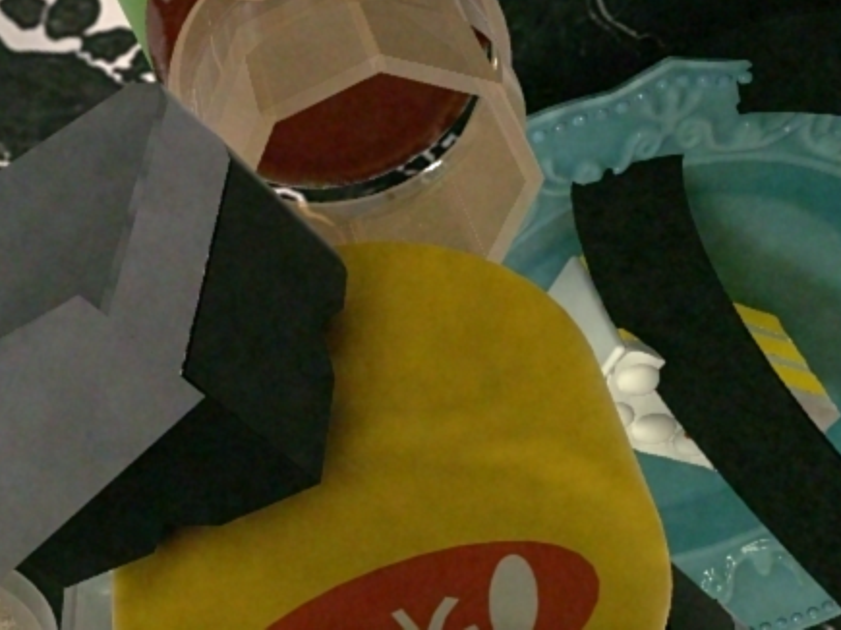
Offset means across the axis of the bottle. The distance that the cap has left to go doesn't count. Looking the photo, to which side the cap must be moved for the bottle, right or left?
Right

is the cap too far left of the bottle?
yes

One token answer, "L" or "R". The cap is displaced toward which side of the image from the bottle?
L

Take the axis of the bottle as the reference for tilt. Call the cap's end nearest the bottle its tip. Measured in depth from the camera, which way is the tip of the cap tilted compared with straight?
Away from the camera

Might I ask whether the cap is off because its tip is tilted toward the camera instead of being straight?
No

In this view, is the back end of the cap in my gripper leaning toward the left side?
Yes

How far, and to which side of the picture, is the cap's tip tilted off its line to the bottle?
3.6° to the right
